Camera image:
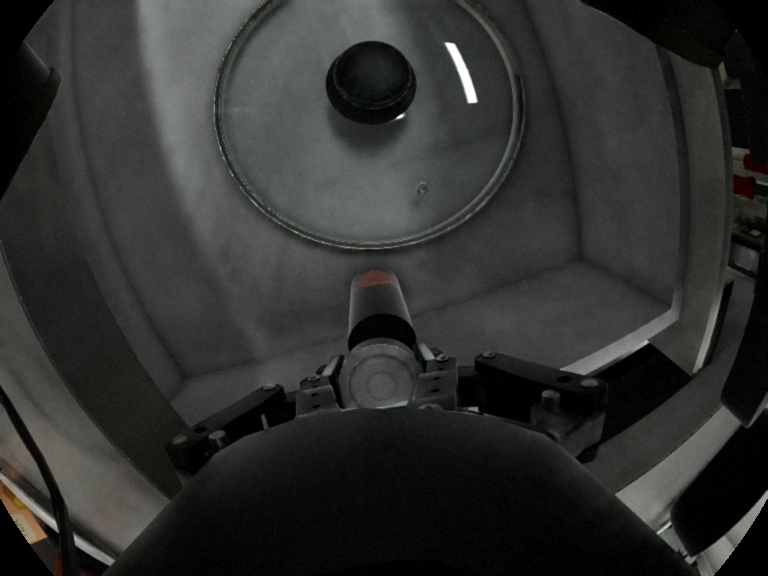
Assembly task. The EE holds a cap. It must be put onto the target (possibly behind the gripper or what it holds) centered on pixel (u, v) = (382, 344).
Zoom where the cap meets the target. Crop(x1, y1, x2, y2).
crop(300, 290, 440, 430)
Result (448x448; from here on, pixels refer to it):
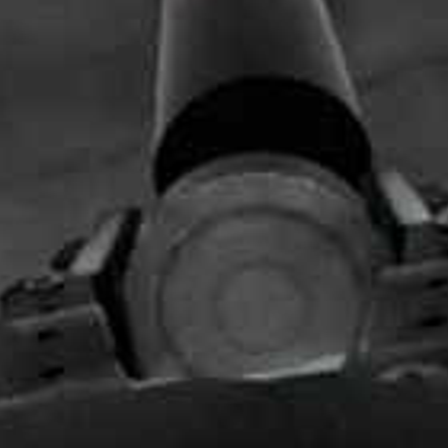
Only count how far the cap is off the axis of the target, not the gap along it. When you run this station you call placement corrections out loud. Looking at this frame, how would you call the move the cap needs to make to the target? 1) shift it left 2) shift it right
2
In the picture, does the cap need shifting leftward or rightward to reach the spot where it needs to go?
It needs shifting rightward.
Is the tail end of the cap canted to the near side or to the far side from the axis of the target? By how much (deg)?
near side, 19°
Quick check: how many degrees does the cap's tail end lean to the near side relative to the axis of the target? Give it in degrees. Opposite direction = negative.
19
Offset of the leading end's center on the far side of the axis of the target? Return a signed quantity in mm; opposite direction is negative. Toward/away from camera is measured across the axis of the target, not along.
0
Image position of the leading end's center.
(260, 277)
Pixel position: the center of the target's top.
(263, 173)
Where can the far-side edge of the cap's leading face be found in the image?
(273, 389)
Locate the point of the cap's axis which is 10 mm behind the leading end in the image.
(261, 300)
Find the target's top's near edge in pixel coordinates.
(252, 75)
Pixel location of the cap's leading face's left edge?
(132, 289)
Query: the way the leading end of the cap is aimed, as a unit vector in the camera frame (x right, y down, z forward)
[-0.02, -0.07, 1.00]
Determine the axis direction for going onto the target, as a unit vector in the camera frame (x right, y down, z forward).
[-0.08, -0.38, 0.92]
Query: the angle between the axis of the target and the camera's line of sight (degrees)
33°
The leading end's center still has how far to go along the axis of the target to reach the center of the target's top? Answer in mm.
29 mm
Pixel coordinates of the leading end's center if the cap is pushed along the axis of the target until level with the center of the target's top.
(248, 175)
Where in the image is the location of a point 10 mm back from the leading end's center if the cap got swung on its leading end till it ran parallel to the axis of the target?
(264, 319)
